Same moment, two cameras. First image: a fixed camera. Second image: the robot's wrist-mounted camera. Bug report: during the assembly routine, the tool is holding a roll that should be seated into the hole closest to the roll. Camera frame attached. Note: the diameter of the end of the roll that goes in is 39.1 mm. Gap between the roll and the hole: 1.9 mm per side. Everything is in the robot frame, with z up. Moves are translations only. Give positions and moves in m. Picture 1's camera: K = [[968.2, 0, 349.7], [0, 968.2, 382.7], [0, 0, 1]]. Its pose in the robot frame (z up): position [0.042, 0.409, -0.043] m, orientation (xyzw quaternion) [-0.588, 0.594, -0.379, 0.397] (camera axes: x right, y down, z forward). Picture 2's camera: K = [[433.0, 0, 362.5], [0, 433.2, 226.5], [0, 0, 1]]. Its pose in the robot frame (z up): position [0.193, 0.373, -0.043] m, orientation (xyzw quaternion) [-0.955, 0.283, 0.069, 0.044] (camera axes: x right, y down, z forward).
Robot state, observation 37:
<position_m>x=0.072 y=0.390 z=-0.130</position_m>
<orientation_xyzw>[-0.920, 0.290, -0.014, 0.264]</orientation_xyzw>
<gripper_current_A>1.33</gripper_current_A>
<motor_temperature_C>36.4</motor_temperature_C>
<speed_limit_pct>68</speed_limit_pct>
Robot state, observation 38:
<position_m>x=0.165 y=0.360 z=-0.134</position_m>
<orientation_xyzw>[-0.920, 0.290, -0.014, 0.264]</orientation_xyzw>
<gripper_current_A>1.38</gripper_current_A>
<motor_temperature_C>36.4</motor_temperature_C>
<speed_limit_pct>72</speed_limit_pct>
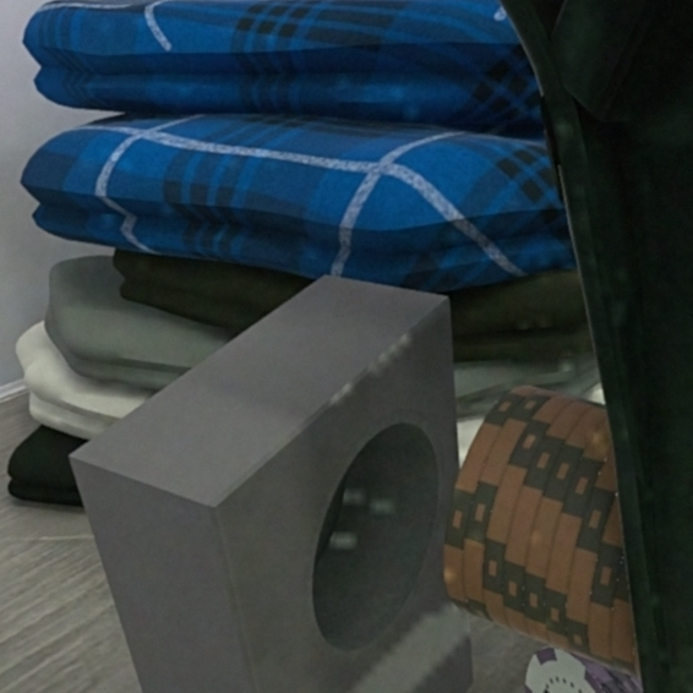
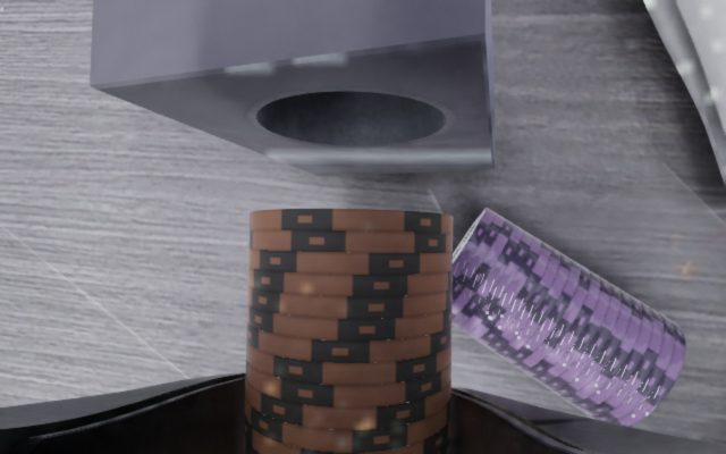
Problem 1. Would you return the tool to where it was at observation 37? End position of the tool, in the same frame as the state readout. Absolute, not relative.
x=0.072 y=0.390 z=-0.130

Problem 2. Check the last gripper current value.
1.38 A

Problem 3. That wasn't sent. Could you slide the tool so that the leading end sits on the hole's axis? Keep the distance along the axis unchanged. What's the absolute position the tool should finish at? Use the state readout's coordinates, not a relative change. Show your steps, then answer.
Now at x=0.165 y=0.360 z=-0.134
Move by x=-0.002 y=0.002 z=-0.013
x: 0.165 - 0.002 = 0.163
y: 0.360 + 0.002 = 0.362
z: -0.134 - 0.013 = -0.147
=> x=0.163 y=0.362 z=-0.147
